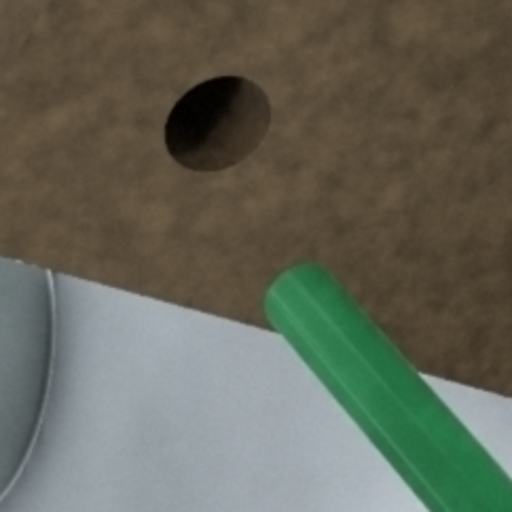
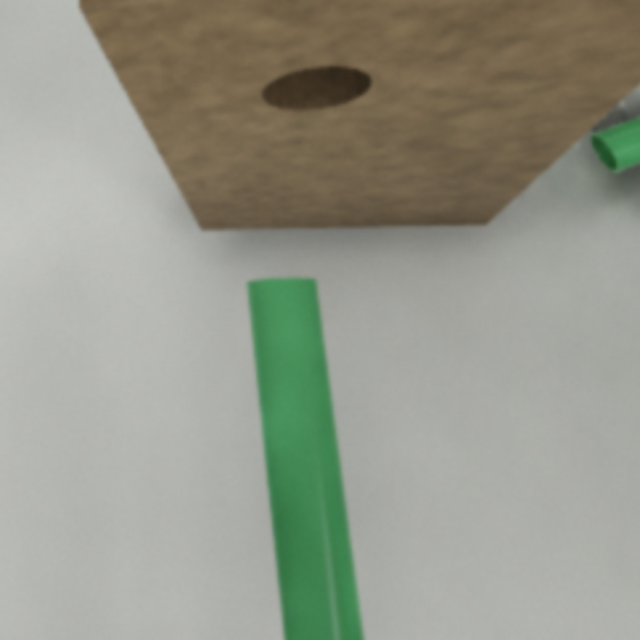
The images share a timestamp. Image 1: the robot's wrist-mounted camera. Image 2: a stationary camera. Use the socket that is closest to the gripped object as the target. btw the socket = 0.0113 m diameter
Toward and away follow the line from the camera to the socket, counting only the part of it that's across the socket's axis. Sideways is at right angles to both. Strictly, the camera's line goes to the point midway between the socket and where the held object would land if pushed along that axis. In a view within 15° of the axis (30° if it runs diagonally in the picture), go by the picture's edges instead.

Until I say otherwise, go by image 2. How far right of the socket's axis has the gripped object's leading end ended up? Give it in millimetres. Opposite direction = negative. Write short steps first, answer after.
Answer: Leading end at (280, 281), socket at (314, 90)
Gap along the axis ≈ 22.1 mm
Pushed straight in, it lands at (271, 102)
Its miss has a component of 44.2 px left
Scale that way ≈ 9.33 px/mm
Offset = 44.2 / 9.33 = 4.7 mm
Answer: -4.7

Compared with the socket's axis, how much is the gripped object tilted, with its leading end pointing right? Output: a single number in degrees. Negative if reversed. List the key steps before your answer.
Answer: Leading end at (280, 281)
30 mm back along its center line: (316, 580)
If it were straight, that would be at (295, 582)
The difference has a component of 21.3 px right
At about 11.51 px/mm, that's 21.3 / 11.51 = 1.9 mm
Its rear end leans asin(1.9 / 30) = 4° that way, so its leading end points left
Answer: -4

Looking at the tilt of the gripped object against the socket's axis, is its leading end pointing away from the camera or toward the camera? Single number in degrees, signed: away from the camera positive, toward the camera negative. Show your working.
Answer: If it were straight, the gripped object would be seen about 81° from end-on
It's seen about 84° from end-on
Its rear end leans 84 - 81 = 3° away from the camera, so its leading end points toward the camera
Answer: -3

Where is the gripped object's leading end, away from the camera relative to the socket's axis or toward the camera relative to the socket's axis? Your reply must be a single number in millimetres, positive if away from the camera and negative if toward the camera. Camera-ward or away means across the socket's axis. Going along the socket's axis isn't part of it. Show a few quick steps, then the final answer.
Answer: Image 2: leading end at (280, 281), socket at (314, 90)
Image 1: leading end at (298, 295), socket at (218, 124)
Let g be the gap along the axis, d the offset away from image 2's camera, and s the offset to the right in image 2
s ≈ -4.7 mm
In image 2 it looks 20.9 mm out along the axis: 0.9 g + 0.43 d + 0.01 s = 20.9
In image 1 it looks -2.9 mm across the axis (right is positive): 0.51 d + 0.86 s = -2.9
Solving: g = 22.2 mm, d = 2.2 mm
Answer: +2.2
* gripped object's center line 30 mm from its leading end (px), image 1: (463, 486)
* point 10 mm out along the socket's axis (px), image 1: (256, 179)
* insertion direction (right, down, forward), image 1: [-0.47, -0.60, 0.65]
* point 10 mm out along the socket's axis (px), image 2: (320, 170)
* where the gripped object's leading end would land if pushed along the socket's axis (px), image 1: (212, 168)
